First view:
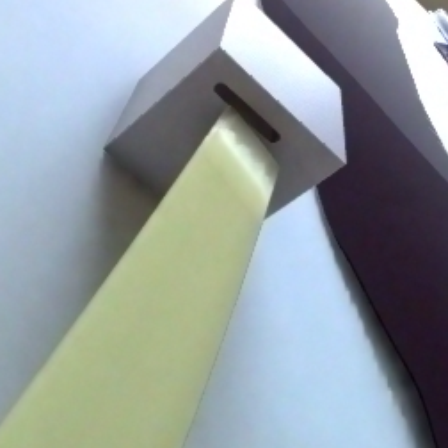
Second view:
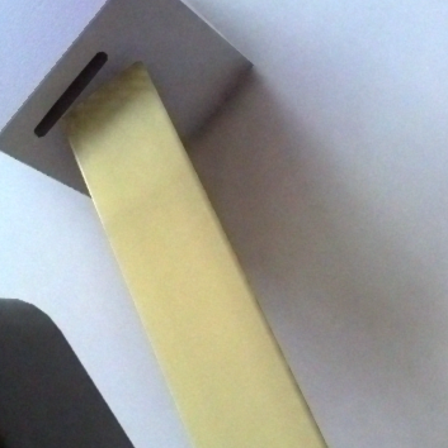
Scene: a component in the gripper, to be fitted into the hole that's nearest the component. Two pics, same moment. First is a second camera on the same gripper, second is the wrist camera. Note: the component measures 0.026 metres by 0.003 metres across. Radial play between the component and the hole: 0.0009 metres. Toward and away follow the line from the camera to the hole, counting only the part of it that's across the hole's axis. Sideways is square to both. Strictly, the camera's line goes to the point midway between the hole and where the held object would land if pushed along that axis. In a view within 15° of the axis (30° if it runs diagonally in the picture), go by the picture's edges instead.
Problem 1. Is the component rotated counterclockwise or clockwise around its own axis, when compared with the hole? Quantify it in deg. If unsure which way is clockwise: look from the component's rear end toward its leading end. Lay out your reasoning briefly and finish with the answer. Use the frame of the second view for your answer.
Across its leading end, its midline runs from (62, 122) to (142, 62)
Matched to the hole, that would run from (64, 124) to (139, 59)
So it's rolled about 5° clockwise
Answer: clockwise, 5°

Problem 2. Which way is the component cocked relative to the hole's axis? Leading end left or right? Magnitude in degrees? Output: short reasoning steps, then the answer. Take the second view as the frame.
Leading end at (101, 92)
50 mm back along its center line: (165, 237)
If it were straight, that would be at (210, 213)
The difference has a component of 49.6 px left
At about 4.34 px/mm, that's 49.6 / 4.34 = 11.4 mm
Its rear end leans asin(11.4 / 50) = 13° that way, so its leading end points right
Answer: right, 13°

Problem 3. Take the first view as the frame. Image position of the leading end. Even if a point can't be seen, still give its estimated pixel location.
(252, 139)

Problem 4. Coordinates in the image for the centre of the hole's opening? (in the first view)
(247, 113)

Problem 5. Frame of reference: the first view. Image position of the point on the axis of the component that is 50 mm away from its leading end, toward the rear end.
(217, 212)

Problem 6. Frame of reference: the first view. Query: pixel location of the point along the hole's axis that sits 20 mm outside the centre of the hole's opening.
(241, 150)

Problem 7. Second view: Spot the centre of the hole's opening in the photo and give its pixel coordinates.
(70, 95)

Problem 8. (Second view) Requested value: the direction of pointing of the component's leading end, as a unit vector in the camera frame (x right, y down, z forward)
[-0.36, -0.79, 0.50]

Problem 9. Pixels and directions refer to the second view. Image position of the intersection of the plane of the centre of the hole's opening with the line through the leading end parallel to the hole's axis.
(91, 81)

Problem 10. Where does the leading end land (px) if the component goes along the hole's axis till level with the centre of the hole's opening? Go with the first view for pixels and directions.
(254, 130)

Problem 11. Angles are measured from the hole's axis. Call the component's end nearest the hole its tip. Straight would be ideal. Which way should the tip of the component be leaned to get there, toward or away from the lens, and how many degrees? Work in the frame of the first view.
Toward the lens, 12°

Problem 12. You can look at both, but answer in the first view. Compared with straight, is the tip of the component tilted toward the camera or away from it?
The tip is tilted 12° away from the camera.
